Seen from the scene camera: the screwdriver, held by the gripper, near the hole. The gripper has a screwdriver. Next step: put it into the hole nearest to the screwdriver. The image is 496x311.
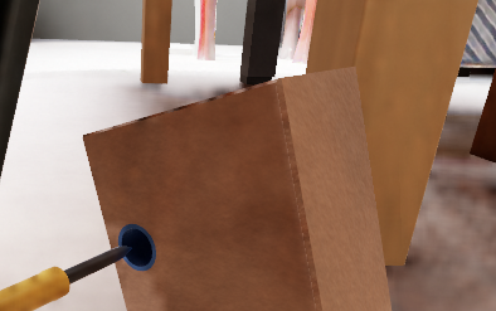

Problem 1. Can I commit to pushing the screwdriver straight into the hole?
Yes. It's lined up and straight, so push it straight in.
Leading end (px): (130,247)
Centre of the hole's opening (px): (136,247)
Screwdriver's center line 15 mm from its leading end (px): (81,270)
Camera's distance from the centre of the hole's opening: 11.4 cm
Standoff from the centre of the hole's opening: 2.0 mm
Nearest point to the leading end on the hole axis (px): (130,250)
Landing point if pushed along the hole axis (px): (136,245)
